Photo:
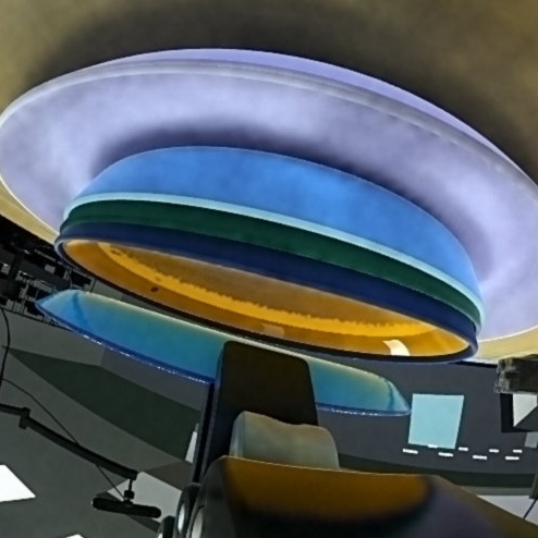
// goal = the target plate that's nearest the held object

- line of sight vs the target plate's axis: 84 degrees
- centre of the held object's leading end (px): (229, 341)
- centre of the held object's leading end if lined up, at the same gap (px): (253, 346)

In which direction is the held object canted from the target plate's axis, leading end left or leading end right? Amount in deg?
0 degrees
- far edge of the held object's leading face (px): (231, 345)
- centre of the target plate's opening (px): (259, 323)
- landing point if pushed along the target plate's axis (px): (235, 319)
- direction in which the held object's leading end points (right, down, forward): [0.27, -0.90, 0.34]
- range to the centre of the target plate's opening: 15.3 cm

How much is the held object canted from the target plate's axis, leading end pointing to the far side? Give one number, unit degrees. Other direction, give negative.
1

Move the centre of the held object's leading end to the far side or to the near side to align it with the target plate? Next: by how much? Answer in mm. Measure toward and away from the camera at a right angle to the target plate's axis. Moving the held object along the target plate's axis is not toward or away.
Can't tell exactly from this view: somewhere between 26.0 mm to the near side and 6.0 mm to the near side. A closer look or another angle would help.
